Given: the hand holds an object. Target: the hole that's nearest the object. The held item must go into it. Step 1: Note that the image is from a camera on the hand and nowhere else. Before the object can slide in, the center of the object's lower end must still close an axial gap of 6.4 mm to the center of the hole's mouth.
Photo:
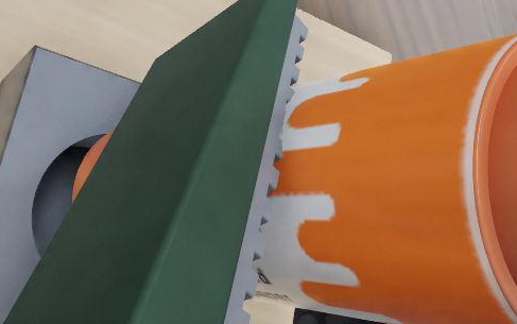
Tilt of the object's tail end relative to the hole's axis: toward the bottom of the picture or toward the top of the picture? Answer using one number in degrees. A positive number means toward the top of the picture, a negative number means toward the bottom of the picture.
-1
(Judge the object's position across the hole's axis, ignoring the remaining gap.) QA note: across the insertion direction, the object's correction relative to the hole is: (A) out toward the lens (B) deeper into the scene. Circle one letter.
A
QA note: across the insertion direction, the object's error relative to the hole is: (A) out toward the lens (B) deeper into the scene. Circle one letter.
B
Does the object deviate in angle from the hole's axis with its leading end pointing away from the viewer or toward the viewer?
toward
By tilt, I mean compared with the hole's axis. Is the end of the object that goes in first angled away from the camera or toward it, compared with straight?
toward
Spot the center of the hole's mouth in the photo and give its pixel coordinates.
[114, 216]
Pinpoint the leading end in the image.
[142, 200]
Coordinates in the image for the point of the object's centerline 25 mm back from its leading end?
[222, 197]
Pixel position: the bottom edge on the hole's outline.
[116, 301]
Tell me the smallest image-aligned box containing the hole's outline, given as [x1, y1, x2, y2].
[31, 133, 190, 301]
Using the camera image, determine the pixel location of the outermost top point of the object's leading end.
[141, 124]
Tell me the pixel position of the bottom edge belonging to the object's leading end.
[144, 278]
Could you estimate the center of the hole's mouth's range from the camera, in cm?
13.2 cm
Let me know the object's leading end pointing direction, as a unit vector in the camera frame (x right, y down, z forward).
[-0.52, 0.12, 0.85]
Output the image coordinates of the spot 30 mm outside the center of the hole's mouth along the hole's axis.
[178, 215]
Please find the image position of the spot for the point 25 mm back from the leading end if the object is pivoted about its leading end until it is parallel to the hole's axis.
[201, 196]
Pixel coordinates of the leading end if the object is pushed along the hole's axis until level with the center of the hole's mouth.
[130, 200]
